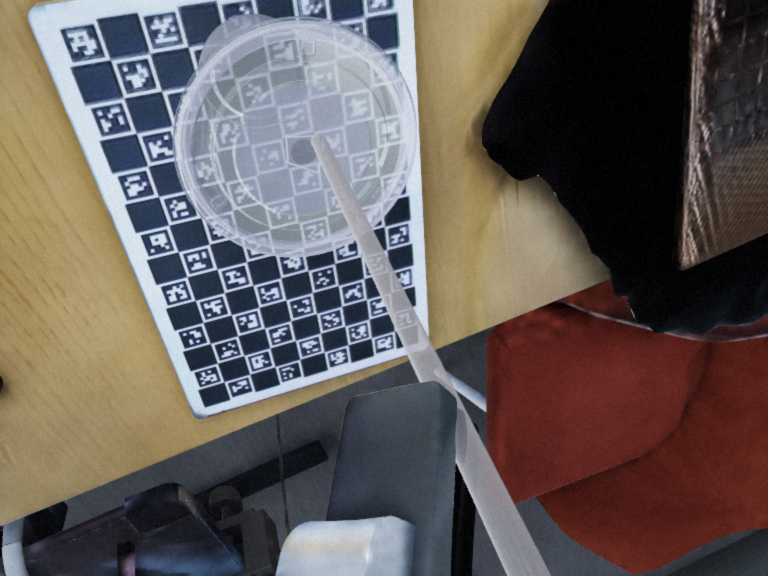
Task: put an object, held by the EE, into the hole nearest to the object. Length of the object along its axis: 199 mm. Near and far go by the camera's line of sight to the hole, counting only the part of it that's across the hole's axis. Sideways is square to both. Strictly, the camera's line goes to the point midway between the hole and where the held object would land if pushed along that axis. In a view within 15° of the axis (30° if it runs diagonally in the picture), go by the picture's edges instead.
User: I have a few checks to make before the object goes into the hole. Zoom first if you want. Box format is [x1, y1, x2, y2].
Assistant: [230, 80, 380, 230]
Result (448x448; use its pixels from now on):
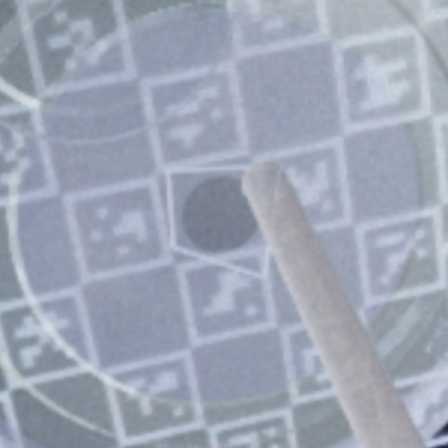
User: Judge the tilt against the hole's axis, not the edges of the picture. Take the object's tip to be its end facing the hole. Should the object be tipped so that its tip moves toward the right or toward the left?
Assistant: Its tip should move toward the left.
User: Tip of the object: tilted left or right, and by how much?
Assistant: Right by 3°
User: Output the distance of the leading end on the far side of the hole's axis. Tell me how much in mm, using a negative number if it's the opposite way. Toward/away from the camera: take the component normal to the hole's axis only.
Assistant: -8.3
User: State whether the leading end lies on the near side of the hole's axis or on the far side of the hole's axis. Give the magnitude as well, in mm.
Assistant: Near side, 8.3 mm
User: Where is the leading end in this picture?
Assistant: (265, 182)
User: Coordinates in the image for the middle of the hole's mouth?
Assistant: (233, 217)
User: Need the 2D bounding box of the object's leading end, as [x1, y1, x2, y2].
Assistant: [242, 160, 288, 205]
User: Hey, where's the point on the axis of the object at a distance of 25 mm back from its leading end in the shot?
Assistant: (303, 260)
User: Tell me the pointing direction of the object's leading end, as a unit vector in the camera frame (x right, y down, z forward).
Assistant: [-0.26, -0.56, 0.78]
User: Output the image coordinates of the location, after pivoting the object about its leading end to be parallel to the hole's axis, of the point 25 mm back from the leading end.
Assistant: (313, 257)
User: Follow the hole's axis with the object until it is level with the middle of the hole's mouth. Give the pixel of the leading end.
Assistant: (240, 144)
